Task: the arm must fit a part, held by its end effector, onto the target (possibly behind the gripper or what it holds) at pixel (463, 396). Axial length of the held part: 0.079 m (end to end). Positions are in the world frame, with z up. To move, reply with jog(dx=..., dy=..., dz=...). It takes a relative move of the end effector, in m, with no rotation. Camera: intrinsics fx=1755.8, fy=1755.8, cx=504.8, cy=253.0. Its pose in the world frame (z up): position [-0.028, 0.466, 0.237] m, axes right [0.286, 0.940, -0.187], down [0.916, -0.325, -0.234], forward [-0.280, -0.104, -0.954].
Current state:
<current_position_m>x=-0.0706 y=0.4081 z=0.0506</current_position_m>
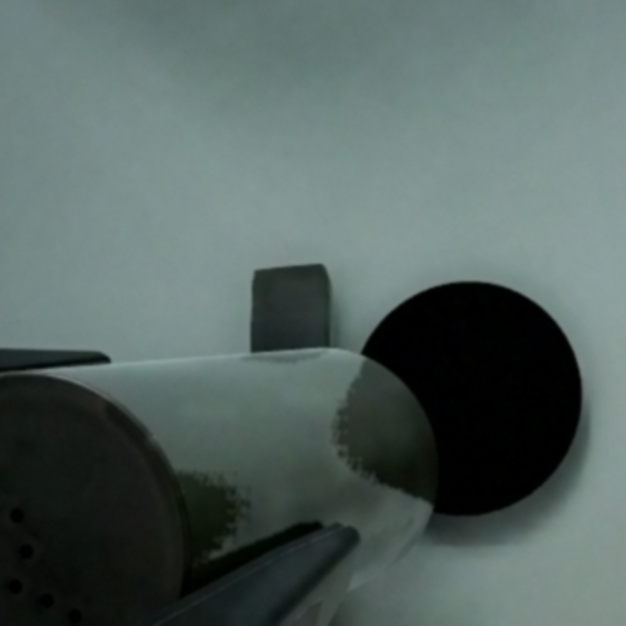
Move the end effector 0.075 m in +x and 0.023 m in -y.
jog(dx=0.0750, dy=-0.0230, dz=0.0000)

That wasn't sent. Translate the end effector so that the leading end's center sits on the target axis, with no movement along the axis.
jog(dx=-0.0052, dy=0.0195, dz=0.0000)
